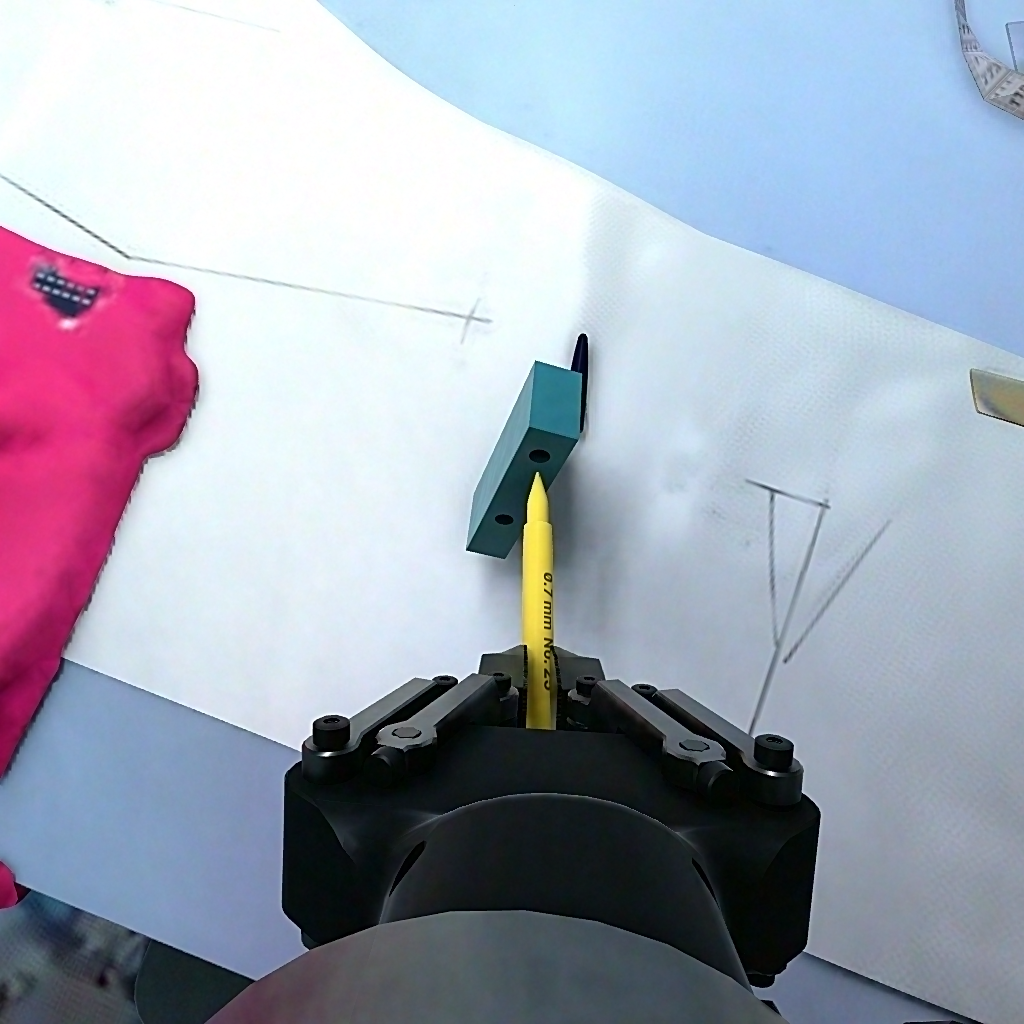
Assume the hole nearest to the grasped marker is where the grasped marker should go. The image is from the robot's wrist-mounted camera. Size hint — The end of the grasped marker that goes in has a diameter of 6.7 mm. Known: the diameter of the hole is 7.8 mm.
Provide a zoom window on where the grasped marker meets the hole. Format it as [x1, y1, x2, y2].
[450, 420, 580, 550]
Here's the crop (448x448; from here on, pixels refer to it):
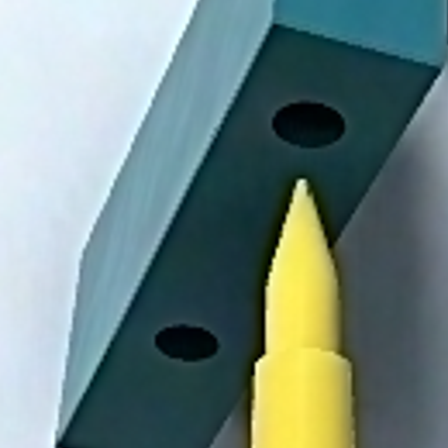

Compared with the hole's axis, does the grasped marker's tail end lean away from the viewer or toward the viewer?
away

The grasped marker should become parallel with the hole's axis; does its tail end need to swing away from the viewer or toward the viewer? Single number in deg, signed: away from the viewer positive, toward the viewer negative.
-10

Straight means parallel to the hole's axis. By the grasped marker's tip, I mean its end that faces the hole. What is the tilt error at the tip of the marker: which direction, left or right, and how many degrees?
Left, 4°

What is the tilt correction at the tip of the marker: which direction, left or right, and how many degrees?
Right, 4°

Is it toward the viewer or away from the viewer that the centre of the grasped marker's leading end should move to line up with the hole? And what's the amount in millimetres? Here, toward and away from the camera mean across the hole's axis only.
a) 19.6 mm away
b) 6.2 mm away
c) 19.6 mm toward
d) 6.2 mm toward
d

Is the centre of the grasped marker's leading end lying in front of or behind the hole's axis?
behind
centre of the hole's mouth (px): x=308, y=125
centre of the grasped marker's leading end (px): x=302, y=178
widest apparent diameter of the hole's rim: 73 px
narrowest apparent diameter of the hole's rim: 46 px
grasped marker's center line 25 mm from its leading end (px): x=302, y=394
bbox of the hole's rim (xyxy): [272, 102, 345, 147]
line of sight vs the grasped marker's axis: 63°
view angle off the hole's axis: 52°
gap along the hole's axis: 2.4 mm
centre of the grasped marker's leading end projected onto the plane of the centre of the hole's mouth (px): x=304, y=160
